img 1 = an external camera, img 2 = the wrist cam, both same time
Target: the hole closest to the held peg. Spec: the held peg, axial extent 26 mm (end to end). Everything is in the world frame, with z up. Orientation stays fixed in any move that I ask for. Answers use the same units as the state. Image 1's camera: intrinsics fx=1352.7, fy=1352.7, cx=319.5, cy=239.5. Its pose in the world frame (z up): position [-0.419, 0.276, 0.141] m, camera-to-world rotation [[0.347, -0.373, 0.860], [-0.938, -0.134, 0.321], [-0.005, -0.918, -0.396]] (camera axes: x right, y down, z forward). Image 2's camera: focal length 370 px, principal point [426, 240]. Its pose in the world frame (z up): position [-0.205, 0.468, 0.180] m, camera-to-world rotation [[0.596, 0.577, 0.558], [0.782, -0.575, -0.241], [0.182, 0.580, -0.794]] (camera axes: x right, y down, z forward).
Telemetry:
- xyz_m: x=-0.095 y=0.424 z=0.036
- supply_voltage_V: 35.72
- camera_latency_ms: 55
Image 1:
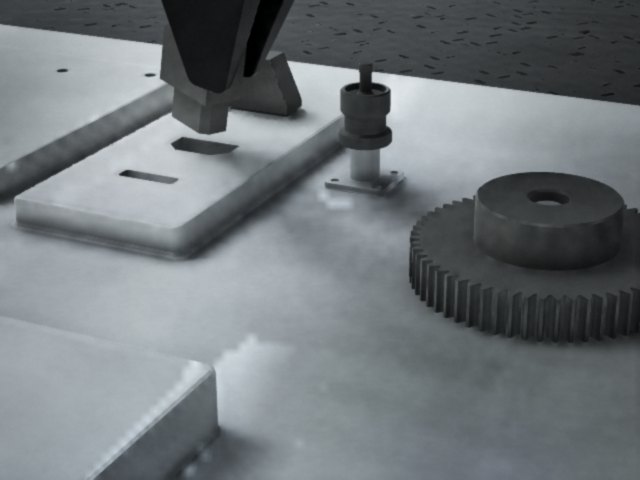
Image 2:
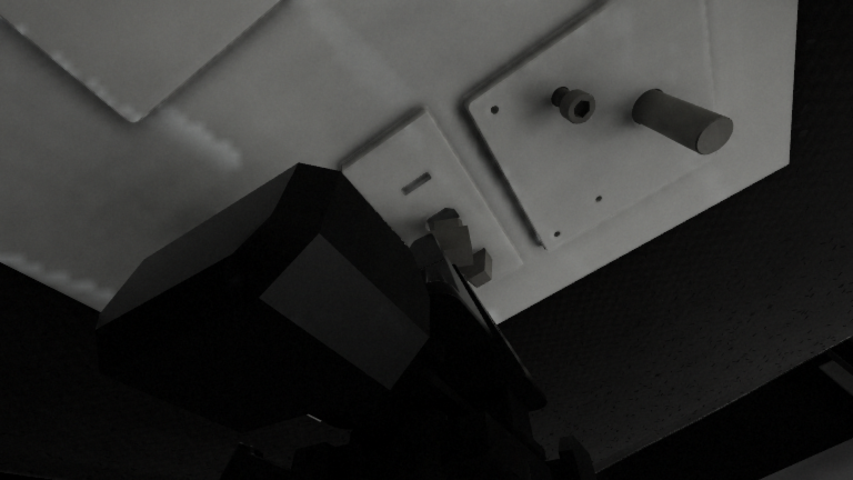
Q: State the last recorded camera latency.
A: 55 ms

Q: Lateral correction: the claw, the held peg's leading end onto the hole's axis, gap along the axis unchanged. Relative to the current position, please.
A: x=-0.001 y=-0.002 z=0.000
